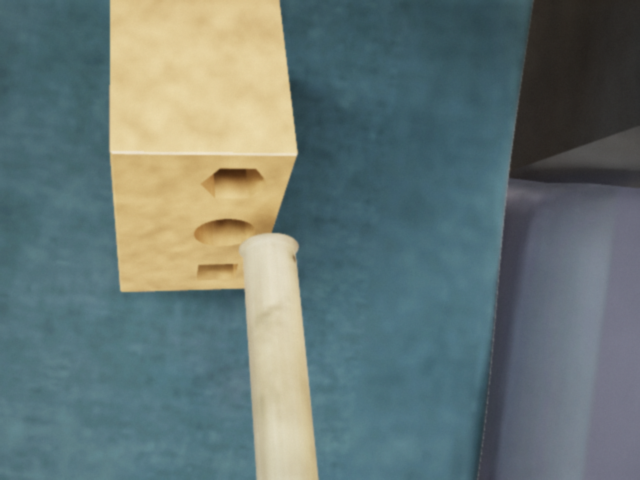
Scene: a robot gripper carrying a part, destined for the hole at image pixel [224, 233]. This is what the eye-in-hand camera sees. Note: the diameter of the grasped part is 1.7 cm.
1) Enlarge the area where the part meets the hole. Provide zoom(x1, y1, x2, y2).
zoom(70, 110, 440, 480)
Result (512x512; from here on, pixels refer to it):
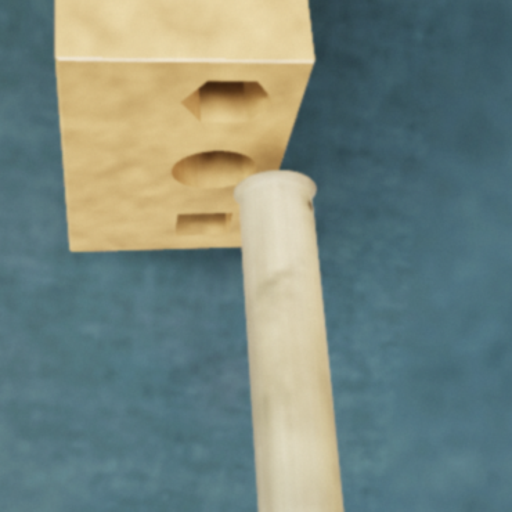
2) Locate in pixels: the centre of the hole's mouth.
(214, 170)
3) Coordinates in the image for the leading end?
(275, 192)
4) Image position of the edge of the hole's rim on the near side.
(211, 151)
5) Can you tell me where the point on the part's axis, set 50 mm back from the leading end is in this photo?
(293, 428)
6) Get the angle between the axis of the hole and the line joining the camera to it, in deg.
64°
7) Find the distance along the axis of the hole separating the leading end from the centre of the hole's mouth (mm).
7.1 mm
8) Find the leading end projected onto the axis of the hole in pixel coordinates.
(216, 201)
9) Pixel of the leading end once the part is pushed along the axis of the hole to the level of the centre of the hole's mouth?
(272, 161)
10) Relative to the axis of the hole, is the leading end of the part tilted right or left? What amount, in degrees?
Right, 1°
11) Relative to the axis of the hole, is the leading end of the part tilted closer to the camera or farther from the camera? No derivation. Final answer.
Farther
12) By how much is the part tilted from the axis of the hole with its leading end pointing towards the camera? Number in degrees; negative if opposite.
-6
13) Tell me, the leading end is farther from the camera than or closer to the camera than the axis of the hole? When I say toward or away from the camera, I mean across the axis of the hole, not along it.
Closer
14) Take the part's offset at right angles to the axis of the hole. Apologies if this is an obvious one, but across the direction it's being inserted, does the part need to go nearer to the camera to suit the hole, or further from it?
further
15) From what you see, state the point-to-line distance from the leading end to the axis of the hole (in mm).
12.3 mm
